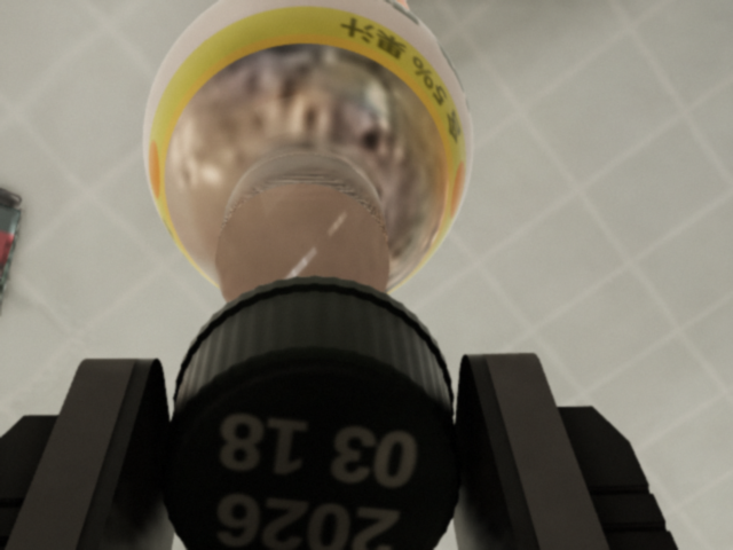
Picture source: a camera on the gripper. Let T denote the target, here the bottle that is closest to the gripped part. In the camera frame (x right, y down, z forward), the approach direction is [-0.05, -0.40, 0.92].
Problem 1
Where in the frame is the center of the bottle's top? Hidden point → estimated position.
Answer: [302, 266]
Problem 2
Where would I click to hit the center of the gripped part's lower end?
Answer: [315, 402]
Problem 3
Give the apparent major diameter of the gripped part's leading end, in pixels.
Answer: 275 px
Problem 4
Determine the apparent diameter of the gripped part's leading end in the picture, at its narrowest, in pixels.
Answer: 242 px
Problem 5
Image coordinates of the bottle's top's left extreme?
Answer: [213, 264]
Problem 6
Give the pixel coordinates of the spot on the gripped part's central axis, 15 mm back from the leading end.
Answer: [313, 480]
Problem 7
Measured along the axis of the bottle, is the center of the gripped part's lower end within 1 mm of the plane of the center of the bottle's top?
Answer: No
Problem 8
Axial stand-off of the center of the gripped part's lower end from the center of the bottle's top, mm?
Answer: 31.7 mm
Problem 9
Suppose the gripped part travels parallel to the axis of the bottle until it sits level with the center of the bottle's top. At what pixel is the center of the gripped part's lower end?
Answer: [316, 286]
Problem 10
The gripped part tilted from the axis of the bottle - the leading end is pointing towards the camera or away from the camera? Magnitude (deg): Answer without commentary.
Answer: Away, 2°
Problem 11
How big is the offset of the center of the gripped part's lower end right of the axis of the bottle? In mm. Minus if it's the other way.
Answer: 2.0
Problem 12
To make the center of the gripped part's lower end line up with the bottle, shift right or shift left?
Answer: Left
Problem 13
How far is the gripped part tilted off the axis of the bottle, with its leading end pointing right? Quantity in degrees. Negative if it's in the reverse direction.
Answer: 0
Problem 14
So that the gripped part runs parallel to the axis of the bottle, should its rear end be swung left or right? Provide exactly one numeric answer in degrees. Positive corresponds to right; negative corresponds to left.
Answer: 0
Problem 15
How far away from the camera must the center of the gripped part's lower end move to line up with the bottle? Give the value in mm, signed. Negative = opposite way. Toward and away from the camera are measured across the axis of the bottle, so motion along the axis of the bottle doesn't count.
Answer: -2.9
